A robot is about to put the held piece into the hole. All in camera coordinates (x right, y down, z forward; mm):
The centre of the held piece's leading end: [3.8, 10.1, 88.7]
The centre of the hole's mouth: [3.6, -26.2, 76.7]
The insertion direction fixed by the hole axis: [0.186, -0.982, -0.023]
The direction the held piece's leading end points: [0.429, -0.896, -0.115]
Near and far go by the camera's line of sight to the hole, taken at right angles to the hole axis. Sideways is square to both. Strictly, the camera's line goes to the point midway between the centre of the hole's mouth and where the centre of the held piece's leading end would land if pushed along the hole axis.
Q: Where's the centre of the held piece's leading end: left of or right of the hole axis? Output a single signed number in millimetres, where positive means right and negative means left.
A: 6.7
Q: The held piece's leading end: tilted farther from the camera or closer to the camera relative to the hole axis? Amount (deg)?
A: 5° closer
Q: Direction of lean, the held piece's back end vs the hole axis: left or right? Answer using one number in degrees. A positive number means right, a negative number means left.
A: -15
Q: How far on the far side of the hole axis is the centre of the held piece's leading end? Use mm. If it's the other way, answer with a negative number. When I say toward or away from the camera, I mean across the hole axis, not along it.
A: 11.3
